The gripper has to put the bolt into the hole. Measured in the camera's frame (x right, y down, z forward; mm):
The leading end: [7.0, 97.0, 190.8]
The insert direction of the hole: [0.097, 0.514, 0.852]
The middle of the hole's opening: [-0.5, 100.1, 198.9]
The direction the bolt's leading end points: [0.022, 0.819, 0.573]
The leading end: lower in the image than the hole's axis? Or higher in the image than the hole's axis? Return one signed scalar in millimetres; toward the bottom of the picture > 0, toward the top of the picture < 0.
+1.6
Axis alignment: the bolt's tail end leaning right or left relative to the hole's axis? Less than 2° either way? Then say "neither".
right
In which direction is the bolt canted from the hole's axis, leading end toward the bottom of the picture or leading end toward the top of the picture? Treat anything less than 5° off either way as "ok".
down
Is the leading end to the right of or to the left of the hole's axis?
right
